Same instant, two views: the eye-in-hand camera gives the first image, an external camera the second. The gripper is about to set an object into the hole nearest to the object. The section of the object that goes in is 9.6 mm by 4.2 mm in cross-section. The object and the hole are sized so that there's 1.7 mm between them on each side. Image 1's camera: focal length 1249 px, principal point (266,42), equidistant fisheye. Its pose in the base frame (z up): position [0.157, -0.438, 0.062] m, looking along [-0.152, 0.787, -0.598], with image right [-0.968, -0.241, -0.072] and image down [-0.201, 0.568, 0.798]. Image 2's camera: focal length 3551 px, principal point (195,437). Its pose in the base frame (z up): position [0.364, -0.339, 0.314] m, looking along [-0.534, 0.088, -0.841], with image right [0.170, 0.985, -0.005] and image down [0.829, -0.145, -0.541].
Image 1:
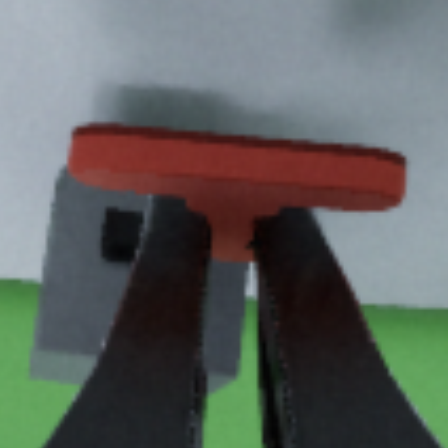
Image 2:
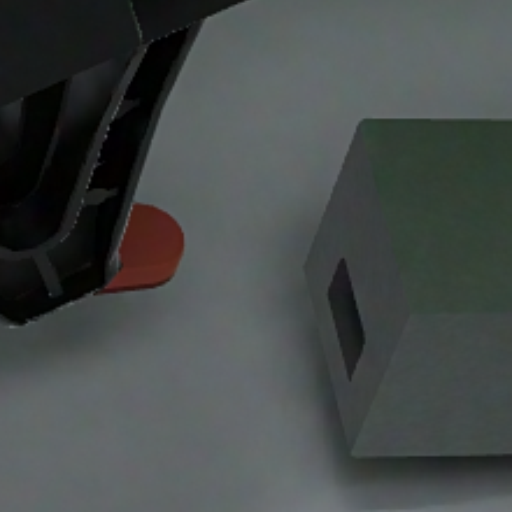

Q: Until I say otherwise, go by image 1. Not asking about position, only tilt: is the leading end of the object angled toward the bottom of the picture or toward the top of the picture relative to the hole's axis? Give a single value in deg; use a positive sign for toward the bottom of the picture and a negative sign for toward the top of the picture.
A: -2

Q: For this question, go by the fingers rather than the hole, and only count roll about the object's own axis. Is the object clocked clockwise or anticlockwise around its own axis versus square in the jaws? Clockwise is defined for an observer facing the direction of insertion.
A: clockwise

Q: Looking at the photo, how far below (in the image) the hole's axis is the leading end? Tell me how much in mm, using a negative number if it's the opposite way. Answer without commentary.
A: +4.5

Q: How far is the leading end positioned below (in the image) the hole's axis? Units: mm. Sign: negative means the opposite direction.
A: +4.5
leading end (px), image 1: (230,245)
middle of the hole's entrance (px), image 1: (148,240)
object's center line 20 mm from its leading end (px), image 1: (231,212)
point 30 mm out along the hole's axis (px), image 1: (182,183)
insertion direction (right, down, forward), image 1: [-0.22, 0.37, 0.90]
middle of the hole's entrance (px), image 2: (346,317)
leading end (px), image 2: (179,239)
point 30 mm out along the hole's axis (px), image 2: (89,318)
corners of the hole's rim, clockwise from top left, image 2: (343,251), (366,341), (349,382), (326,293)
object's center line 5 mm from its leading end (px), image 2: (139,244)
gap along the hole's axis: 19.0 mm
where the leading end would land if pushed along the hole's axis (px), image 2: (339,239)
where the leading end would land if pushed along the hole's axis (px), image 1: (203,275)
